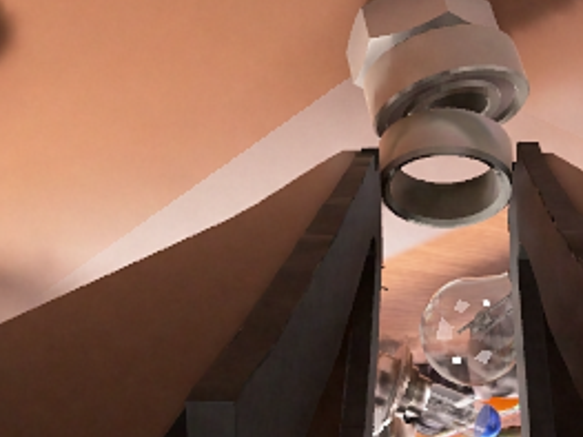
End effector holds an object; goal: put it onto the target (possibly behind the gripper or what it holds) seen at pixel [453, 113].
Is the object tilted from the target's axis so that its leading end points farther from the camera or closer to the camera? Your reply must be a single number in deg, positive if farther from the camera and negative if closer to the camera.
+15
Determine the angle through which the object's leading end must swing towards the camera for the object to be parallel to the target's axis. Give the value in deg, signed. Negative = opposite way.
+15
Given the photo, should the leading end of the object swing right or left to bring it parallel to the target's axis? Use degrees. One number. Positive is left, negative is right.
+11
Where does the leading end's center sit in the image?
(445, 148)
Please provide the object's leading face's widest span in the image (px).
134 px
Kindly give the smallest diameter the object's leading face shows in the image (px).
83 px
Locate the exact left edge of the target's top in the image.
(374, 135)
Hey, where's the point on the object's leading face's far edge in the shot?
(453, 187)
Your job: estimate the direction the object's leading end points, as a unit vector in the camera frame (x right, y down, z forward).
[0.00, -0.73, 0.68]
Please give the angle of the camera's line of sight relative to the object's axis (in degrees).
52°
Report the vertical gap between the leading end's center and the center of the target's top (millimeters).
4 mm
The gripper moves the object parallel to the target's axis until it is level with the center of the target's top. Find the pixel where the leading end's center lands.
(437, 120)
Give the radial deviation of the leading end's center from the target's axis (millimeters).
2 mm
